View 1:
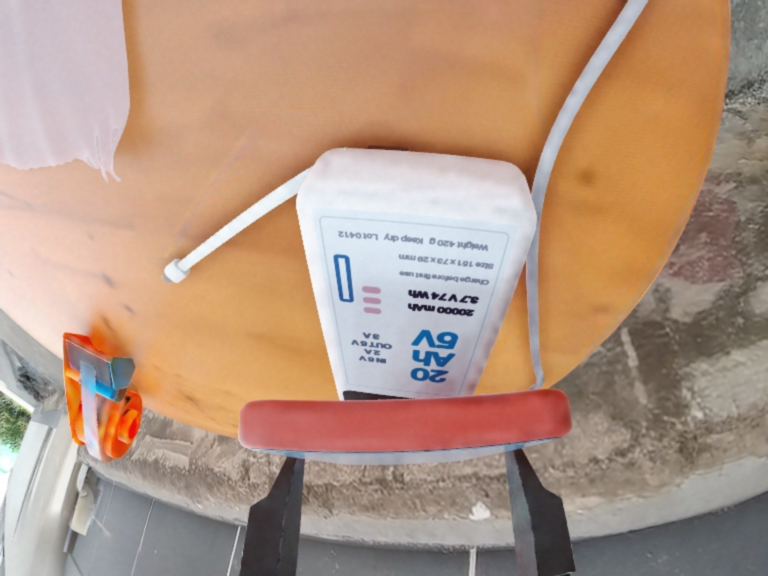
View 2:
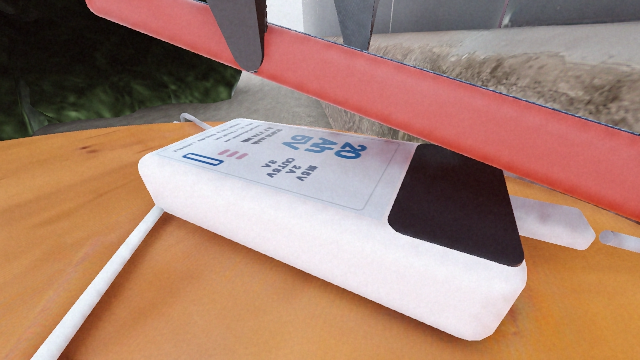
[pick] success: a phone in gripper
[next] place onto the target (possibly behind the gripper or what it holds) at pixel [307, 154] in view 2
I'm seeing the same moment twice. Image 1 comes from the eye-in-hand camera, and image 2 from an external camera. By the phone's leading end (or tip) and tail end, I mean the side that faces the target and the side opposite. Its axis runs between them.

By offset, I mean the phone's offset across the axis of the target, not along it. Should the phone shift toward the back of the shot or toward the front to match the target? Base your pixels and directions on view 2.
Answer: Toward the back

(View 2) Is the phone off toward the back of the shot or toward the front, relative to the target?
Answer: Toward the front

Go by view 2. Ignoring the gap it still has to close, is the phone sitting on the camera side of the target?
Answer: Yes

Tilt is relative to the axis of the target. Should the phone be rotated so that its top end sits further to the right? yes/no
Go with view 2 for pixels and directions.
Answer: no

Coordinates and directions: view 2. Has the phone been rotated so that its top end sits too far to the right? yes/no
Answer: yes

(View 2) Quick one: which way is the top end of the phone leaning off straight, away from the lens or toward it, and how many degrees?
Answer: Away from the lens, 2°

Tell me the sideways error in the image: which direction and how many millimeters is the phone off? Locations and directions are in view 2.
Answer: Right, 21 mm

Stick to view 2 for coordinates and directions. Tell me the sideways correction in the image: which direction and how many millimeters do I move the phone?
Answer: Left, 21 mm

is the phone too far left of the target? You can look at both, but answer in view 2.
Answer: no
